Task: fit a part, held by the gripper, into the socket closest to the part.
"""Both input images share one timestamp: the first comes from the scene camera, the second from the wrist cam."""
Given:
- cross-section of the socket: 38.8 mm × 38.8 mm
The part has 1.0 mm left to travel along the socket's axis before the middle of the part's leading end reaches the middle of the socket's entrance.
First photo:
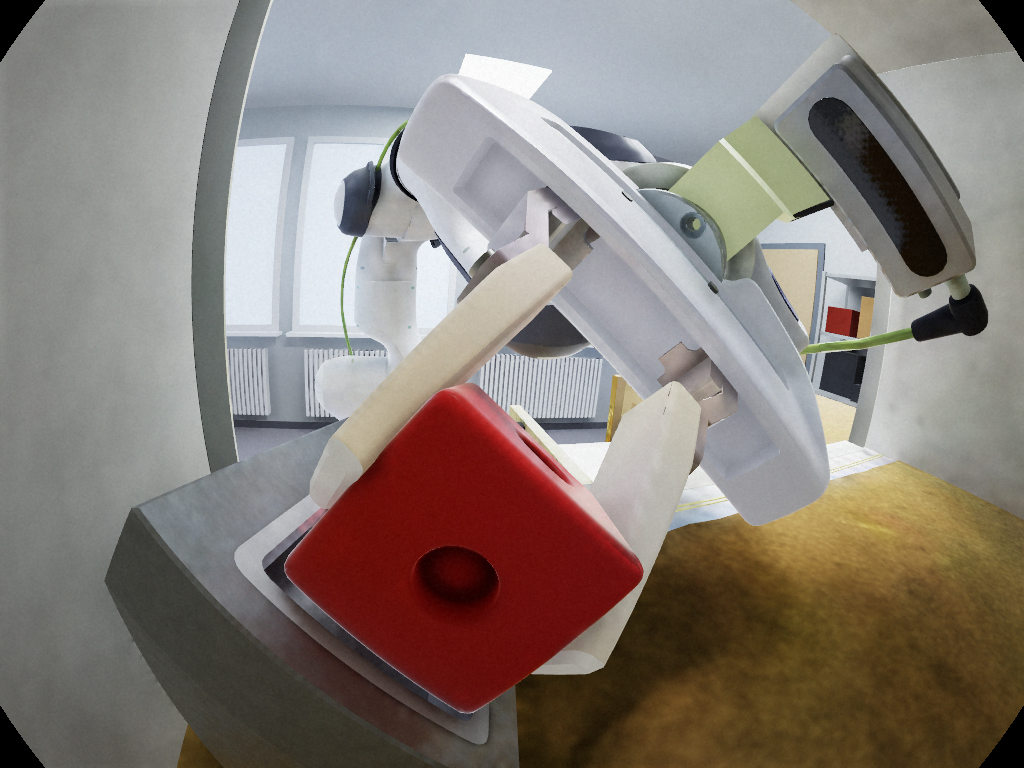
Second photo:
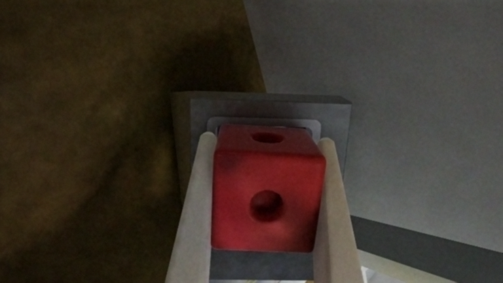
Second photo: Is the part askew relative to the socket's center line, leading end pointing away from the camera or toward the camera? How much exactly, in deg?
1° toward

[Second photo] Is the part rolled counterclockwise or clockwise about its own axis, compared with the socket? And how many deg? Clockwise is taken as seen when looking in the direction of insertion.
2° clockwise

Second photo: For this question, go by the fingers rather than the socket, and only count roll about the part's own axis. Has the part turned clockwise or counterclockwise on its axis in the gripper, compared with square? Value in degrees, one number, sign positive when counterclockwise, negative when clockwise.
-1

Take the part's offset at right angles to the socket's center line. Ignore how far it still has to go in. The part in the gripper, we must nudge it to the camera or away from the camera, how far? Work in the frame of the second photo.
Away from the camera, 3 mm.

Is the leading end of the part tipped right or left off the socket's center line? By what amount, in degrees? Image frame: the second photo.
1° right
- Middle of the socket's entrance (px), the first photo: (395, 589)
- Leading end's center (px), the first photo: (398, 598)
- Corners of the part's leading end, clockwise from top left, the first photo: (273, 572), (356, 500), (478, 607), (466, 722)
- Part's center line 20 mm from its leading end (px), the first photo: (478, 523)
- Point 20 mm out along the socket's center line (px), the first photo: (471, 517)
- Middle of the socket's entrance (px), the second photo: (262, 171)
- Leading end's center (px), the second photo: (260, 165)
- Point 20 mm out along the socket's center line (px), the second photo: (265, 192)
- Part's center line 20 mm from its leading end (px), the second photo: (263, 186)
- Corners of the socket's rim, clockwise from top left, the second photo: (215, 124), (313, 127), (305, 215), (214, 213)
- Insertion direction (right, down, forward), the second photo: [-0.03, -0.28, 0.96]
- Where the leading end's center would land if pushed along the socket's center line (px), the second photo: (260, 164)
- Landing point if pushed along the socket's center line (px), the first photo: (394, 601)
